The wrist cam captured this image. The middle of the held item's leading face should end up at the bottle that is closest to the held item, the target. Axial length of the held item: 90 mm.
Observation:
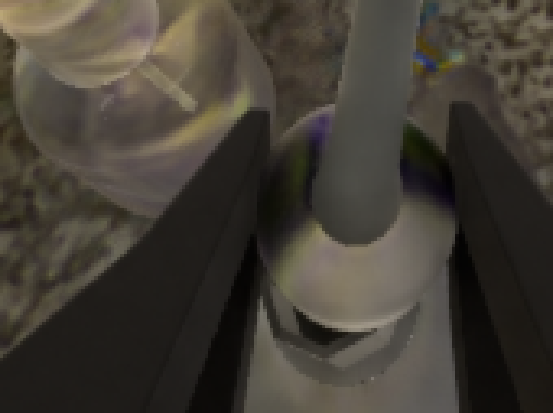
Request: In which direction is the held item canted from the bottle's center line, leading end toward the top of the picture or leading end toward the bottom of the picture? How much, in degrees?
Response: Up, 4°
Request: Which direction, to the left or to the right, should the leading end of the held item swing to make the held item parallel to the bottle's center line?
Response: Right
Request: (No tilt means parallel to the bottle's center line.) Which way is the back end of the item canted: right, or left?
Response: It's canted right.
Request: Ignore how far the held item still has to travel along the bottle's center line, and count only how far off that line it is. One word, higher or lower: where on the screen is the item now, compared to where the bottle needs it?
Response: higher
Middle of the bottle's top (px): [324, 275]
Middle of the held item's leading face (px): [355, 227]
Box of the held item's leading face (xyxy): [266, 135, 444, 331]
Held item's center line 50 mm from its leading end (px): [359, 140]
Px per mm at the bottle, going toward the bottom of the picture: 7.9
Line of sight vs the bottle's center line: 15°
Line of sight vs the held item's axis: 8°
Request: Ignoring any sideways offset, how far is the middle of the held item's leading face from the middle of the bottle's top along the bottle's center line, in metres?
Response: Hard to tell when looking along the axis: roughly 0.0000 to 0.0110 m. A look from the side would settle it.
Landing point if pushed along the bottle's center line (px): [360, 234]
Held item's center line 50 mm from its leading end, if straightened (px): [272, 100]
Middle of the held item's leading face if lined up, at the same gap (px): [319, 269]
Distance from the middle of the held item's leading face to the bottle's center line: 0.0072 m
